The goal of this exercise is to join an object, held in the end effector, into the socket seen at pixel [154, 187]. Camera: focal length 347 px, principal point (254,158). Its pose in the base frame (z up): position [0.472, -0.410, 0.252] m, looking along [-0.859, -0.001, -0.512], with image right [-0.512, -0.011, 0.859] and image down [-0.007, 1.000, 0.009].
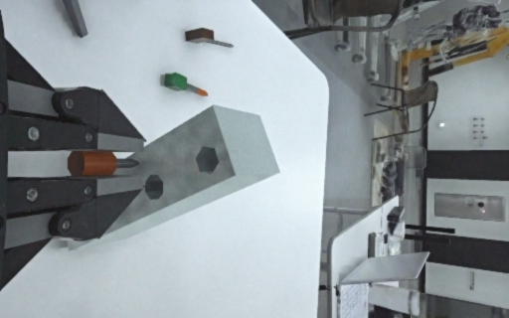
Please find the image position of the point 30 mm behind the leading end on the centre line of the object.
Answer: (89,163)

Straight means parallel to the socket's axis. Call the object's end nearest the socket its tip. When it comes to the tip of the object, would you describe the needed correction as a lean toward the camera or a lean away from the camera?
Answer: Toward

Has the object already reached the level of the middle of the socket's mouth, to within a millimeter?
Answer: yes

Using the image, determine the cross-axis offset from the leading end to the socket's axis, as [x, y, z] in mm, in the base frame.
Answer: [0.0, 12.5, 11.8]

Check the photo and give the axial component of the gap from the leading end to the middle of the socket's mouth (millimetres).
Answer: 0.6 mm

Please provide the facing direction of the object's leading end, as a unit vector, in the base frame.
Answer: [-1.00, 0.00, -0.06]

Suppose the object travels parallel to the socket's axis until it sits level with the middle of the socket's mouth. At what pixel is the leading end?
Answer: (138,163)

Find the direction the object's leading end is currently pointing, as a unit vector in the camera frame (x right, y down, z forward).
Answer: [0.46, 0.01, 0.89]

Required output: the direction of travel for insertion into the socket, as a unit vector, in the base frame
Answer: [-1.00, 0.00, 0.00]

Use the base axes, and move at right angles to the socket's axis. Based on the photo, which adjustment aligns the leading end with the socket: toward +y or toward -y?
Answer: +y

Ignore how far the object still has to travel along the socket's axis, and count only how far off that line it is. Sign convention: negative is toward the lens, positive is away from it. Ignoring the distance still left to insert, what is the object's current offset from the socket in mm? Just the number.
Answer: 11.0

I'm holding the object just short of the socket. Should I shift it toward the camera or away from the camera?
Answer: I should shift it toward the camera.

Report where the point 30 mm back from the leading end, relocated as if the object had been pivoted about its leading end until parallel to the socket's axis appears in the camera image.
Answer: (86,163)

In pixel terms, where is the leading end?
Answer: (138,163)

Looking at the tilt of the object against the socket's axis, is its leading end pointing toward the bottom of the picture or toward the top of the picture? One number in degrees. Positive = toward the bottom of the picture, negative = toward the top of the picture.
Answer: 0
